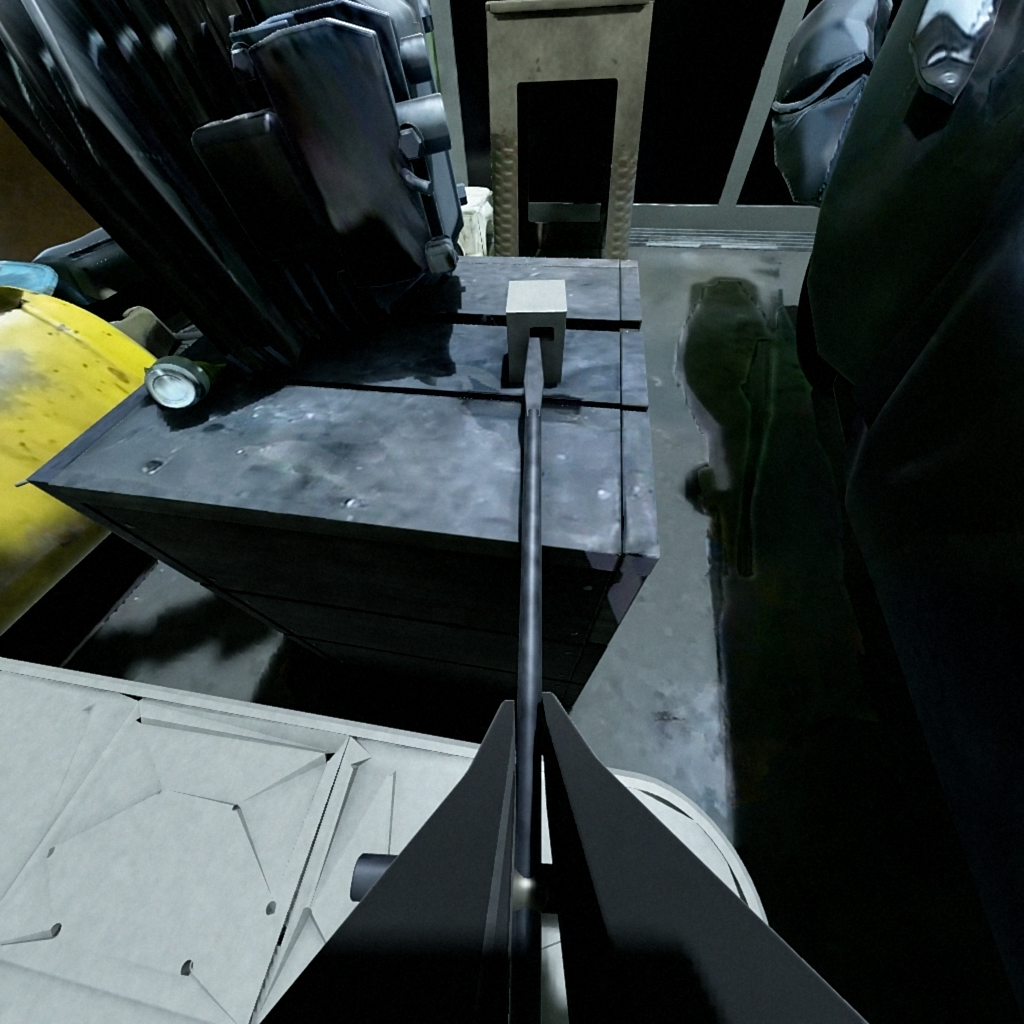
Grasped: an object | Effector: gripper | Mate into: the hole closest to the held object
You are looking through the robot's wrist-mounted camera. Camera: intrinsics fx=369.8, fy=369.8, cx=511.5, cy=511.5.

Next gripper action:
Swing the object's rear end 8 degrees toward the camera, pivoting on its leading end. Move the object 3.7 mm right. Then push it straight in.
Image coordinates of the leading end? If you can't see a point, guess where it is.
[534, 338]
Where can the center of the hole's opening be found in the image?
[541, 334]
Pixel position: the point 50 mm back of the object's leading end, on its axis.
[533, 417]
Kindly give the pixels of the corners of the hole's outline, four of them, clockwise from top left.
[529, 327], [554, 327], [554, 341], [529, 341]
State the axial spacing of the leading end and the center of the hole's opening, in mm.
3.3 mm
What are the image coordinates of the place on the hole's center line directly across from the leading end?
[541, 338]
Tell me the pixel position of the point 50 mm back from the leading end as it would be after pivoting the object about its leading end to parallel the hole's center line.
[532, 403]
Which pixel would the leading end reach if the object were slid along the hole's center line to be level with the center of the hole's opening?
[534, 334]
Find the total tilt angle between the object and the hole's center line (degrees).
8 degrees
